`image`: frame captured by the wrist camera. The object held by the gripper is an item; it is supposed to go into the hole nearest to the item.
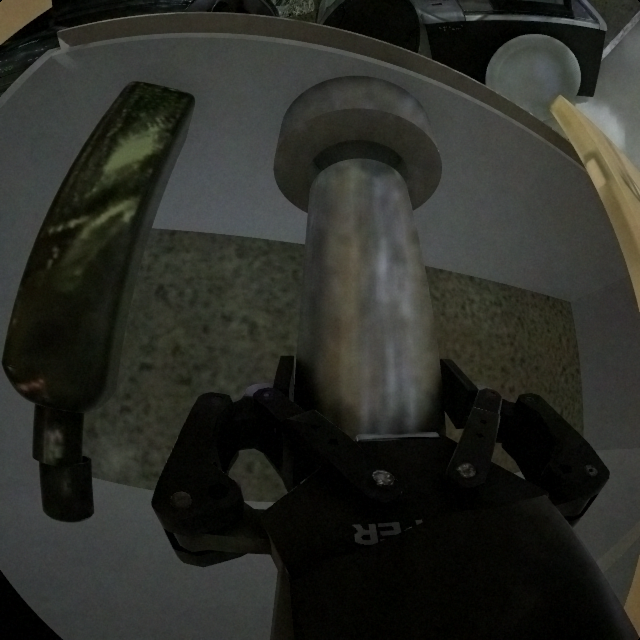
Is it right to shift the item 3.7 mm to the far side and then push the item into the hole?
No. That move goes the wrong way. Tilt the item's back end 4.7 deg to the far side, pivoting on its leading end. Move the item 3.7 mm to the near side. Then slide it straight in.
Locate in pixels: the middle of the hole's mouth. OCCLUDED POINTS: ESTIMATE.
[358, 177]
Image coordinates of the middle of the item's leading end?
[358, 195]
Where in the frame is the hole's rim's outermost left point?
[308, 179]
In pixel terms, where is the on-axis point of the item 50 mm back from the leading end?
[362, 251]
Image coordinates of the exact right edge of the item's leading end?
[407, 194]
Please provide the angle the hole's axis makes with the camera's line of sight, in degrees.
46.2 deg
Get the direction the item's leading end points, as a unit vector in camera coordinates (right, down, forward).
[0.02, -0.92, 0.38]
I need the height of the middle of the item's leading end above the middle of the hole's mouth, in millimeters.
14.8 mm
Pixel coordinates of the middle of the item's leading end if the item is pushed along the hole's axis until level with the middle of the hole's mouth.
[358, 180]
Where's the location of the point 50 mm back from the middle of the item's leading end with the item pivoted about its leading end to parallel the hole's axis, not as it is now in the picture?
[360, 254]
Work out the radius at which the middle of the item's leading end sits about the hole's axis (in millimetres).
3.7 mm
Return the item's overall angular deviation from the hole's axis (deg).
5.1 deg
